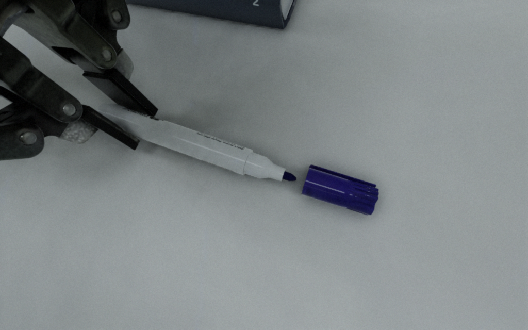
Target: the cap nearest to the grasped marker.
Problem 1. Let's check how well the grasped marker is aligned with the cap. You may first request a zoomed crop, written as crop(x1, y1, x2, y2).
crop(240, 120, 340, 220)
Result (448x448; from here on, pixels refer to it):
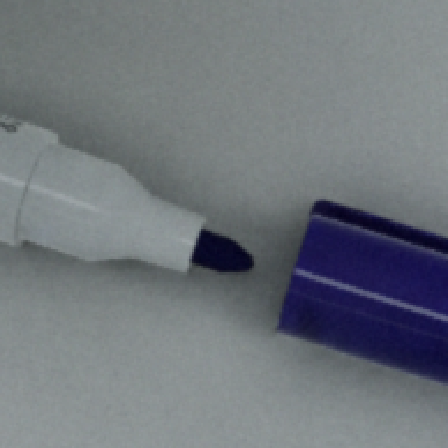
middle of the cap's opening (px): [293, 272]
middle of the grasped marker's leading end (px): [253, 265]
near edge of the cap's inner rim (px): [292, 272]
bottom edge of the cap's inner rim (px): [277, 323]
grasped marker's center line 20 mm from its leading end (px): [100, 212]
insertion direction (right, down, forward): [0.94, 0.29, -0.20]
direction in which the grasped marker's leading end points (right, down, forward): [0.94, 0.32, -0.12]
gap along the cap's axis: 4.7 mm
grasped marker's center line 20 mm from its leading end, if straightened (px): [101, 217]
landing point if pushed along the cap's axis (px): [291, 277]
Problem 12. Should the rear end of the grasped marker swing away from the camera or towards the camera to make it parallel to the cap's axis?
away
